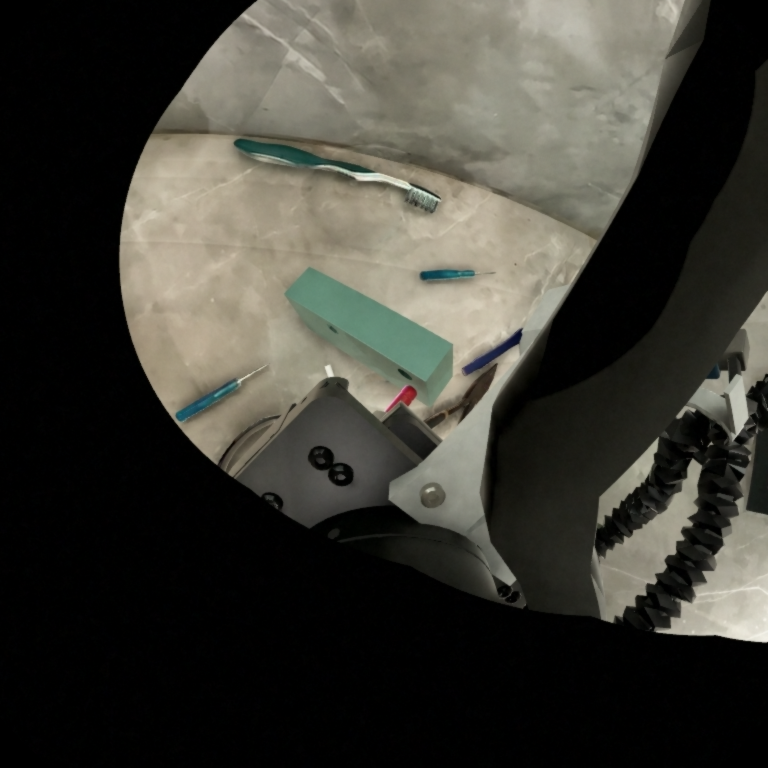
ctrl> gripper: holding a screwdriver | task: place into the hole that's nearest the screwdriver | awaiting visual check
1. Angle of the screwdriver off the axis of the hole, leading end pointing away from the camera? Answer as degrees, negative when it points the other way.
-4
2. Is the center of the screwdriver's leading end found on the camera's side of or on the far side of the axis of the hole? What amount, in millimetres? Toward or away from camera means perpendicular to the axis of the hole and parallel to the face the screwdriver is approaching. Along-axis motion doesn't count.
Camera's side, 2.3 mm
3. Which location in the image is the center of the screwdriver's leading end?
(413, 387)
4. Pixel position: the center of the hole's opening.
(404, 374)
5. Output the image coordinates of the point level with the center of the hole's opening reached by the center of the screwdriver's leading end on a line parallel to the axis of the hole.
(417, 382)
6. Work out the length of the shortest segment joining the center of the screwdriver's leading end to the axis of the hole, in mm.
8.3 mm
